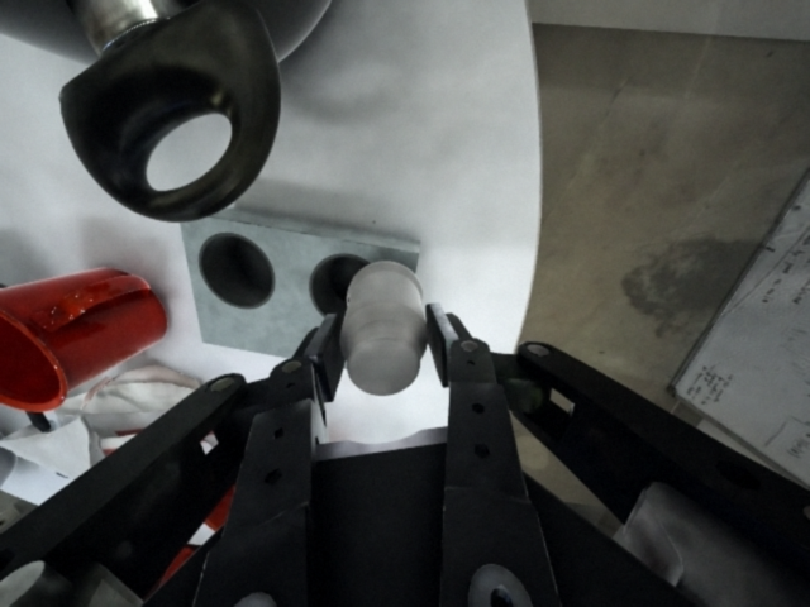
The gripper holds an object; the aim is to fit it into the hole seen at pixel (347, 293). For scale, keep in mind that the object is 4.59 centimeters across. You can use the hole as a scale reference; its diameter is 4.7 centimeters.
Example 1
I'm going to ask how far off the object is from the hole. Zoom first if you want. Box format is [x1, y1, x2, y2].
[300, 250, 530, 480]
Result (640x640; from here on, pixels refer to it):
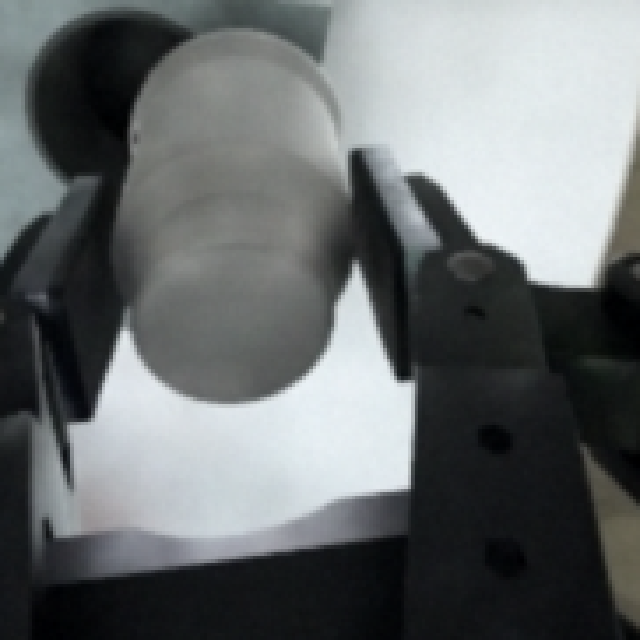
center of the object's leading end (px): (237, 129)
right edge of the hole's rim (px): (232, 121)
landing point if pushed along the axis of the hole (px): (241, 121)
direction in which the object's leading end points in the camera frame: [-0.08, -0.39, 0.92]
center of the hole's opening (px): (132, 118)
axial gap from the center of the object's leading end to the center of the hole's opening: 5.3 mm
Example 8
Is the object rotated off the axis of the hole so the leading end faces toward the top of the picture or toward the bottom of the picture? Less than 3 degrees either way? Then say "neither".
neither
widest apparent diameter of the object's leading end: 206 px
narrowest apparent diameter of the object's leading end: 192 px
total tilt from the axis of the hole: 9 degrees
